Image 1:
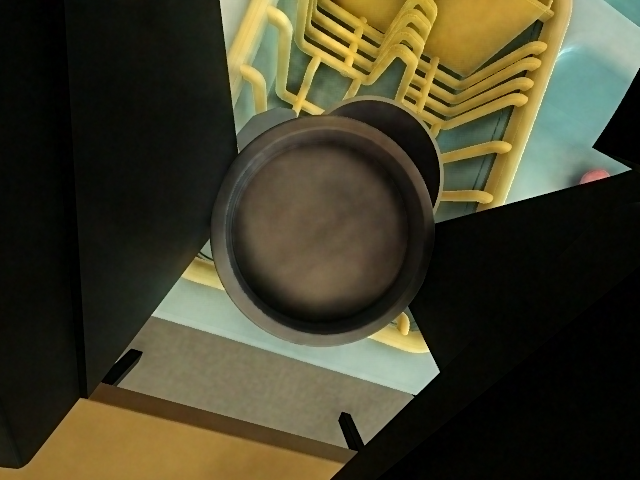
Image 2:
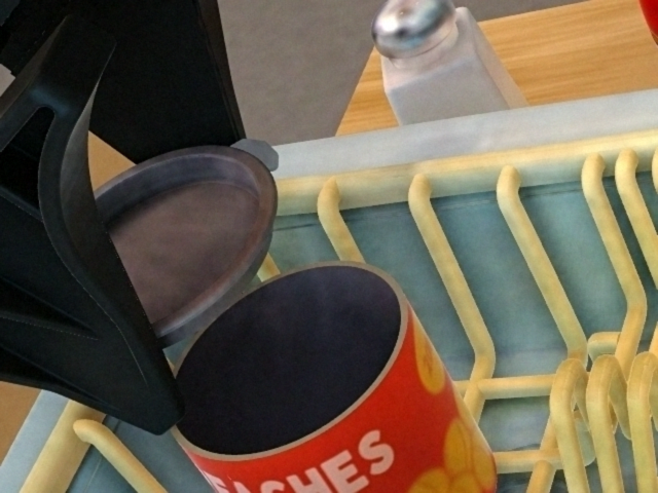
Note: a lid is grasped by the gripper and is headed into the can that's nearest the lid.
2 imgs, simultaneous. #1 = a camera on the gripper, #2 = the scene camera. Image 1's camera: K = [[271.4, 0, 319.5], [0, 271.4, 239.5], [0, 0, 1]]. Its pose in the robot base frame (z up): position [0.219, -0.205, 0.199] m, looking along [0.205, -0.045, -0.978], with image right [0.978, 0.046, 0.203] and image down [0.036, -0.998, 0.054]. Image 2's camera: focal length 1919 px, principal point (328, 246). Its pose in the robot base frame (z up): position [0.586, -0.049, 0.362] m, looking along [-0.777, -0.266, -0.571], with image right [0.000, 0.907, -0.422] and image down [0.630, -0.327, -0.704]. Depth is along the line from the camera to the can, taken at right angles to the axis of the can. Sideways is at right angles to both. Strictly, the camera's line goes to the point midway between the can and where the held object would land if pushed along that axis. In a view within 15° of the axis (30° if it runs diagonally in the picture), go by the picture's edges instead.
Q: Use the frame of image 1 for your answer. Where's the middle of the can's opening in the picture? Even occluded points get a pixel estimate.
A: (373, 176)
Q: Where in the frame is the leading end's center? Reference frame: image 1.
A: (326, 232)
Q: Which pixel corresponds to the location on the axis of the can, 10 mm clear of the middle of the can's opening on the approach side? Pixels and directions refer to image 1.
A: (384, 171)
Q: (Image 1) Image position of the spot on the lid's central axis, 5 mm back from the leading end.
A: (330, 233)
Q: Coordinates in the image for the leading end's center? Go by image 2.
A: (163, 267)
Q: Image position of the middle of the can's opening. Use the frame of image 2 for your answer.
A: (285, 357)
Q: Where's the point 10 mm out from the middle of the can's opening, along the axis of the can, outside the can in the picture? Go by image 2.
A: (265, 327)
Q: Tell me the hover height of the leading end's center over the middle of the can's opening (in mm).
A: 19.4 mm
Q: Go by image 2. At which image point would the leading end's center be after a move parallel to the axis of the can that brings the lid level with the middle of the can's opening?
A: (201, 323)
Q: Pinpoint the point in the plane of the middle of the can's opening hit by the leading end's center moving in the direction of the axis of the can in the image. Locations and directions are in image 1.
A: (314, 231)
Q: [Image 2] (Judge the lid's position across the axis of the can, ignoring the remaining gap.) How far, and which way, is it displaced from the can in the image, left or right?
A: 12.0 mm left
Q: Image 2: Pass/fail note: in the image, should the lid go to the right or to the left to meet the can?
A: To the right
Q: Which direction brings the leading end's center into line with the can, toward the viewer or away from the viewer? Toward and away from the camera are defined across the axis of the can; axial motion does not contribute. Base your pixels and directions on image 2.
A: toward
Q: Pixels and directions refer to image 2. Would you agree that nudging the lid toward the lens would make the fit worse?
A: No
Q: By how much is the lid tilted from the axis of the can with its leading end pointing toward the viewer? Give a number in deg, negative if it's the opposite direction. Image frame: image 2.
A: -1.7
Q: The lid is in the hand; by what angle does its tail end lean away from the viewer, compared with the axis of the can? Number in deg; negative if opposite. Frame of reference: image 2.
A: -1.7
